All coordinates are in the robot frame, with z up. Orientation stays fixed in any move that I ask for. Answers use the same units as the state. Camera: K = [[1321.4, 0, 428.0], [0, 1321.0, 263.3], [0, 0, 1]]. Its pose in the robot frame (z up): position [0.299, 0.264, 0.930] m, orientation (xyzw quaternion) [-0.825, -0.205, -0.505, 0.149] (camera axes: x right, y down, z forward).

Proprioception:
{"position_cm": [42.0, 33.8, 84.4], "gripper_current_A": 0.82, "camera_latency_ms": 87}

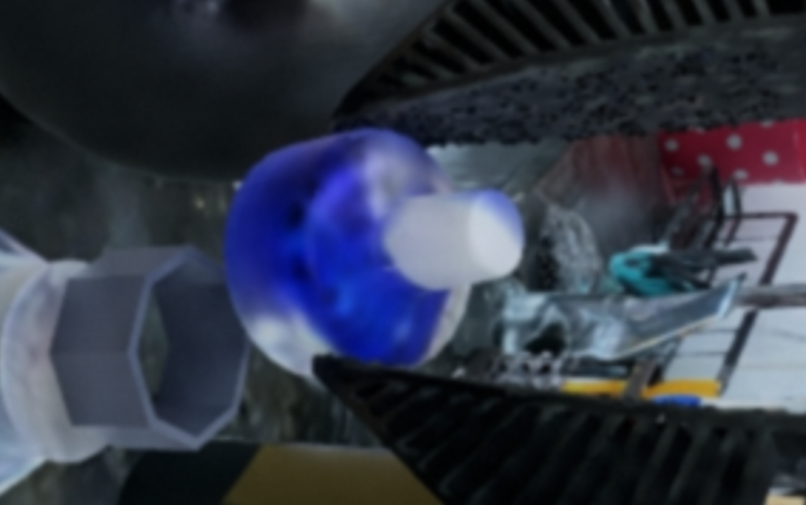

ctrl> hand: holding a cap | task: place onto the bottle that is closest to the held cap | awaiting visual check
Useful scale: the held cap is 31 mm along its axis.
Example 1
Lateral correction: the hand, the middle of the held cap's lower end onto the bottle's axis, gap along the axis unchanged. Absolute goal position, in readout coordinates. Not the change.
[41.2, 32.2, 84.4]
